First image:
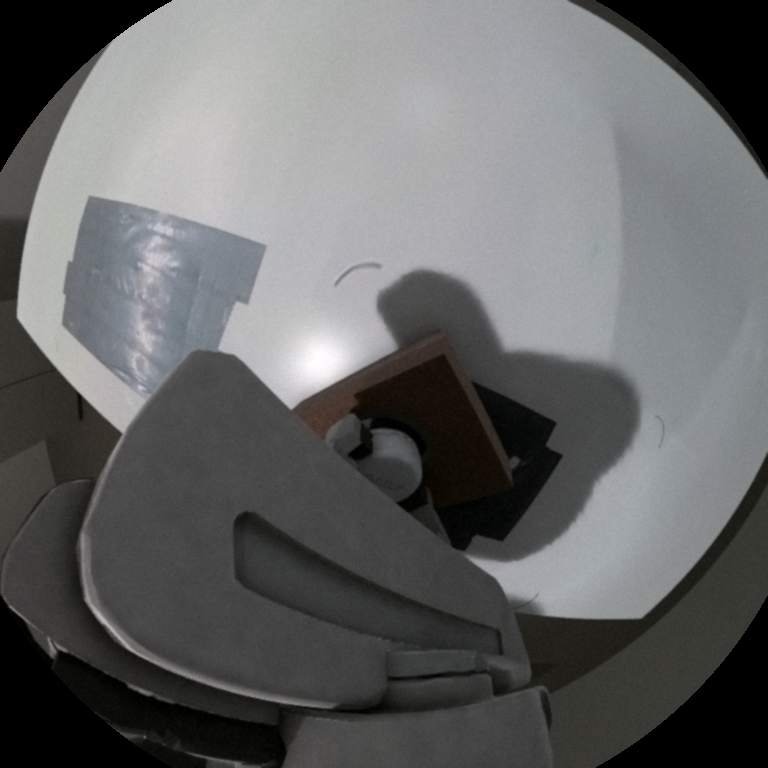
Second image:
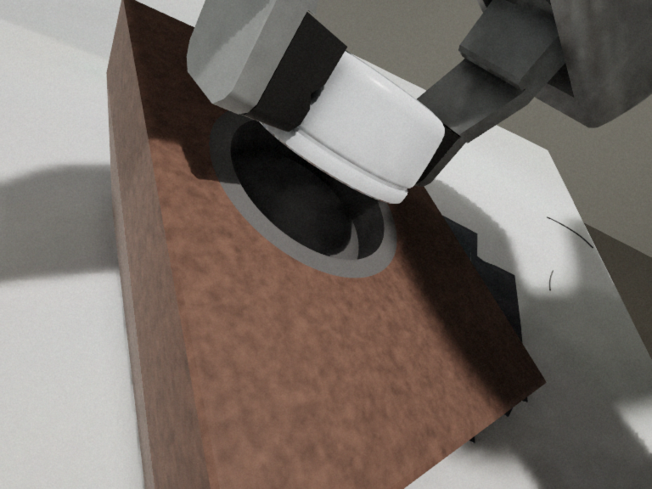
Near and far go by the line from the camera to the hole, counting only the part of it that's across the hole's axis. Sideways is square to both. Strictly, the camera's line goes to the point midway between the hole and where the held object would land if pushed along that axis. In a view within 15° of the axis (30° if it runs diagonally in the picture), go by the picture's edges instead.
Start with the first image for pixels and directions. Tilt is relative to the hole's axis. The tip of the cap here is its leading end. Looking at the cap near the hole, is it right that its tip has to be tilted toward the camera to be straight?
Yes

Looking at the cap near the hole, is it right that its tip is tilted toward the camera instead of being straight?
No

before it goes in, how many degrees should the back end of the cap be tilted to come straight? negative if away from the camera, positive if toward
-8°

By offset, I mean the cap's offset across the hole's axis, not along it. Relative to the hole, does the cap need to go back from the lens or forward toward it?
Back from the lens, 1.9 mm.

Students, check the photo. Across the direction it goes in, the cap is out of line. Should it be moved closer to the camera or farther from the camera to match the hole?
Farther

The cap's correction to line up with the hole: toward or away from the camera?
Away

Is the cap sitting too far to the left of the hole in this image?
Yes

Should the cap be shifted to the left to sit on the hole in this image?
No

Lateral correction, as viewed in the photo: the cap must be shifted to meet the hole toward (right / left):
Right

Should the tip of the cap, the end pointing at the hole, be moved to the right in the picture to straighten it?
Yes

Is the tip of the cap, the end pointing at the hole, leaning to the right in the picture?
No
